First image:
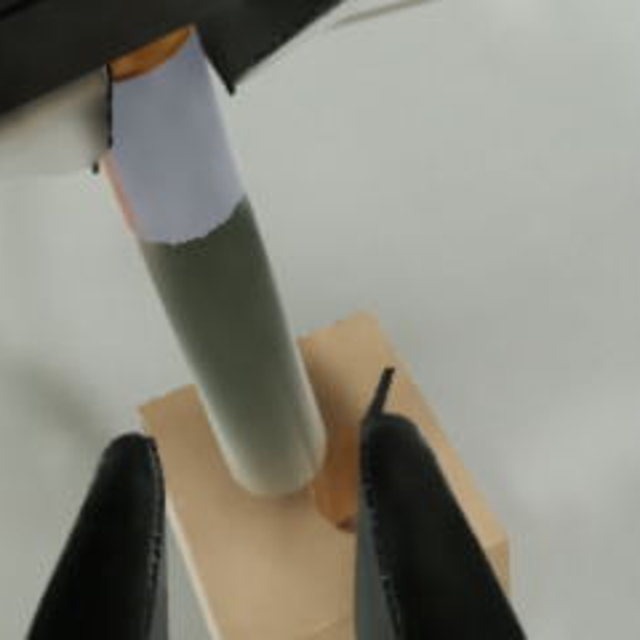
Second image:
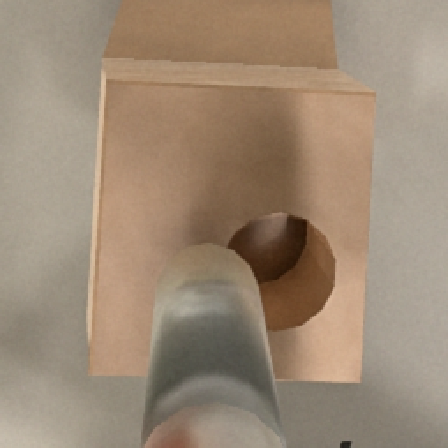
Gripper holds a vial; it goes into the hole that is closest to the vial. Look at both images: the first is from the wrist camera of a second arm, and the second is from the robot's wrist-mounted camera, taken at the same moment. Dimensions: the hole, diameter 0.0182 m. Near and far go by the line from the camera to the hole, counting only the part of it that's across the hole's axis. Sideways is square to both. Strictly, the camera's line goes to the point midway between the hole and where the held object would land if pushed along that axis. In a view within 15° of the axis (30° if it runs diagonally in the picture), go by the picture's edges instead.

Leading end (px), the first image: (277, 450)
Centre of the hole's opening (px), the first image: (367, 477)
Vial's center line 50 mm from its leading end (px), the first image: (190, 216)
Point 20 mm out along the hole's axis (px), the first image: (356, 392)
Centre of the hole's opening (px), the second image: (278, 271)
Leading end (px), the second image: (207, 293)
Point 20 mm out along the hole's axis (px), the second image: (303, 317)
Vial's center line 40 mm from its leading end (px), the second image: (211, 417)
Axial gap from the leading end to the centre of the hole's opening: 13.7 mm
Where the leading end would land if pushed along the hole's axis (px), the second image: (197, 263)
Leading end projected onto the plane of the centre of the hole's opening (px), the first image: (288, 507)
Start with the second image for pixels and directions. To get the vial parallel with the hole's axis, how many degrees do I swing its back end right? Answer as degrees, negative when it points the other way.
5
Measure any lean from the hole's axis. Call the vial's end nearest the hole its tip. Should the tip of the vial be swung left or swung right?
It should be swung left.
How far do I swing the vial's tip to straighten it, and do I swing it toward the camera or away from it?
2°, toward the camera
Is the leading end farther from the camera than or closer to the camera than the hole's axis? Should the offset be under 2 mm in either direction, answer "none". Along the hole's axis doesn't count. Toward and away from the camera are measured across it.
Closer
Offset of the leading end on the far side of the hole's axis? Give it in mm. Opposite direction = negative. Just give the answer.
-6.5
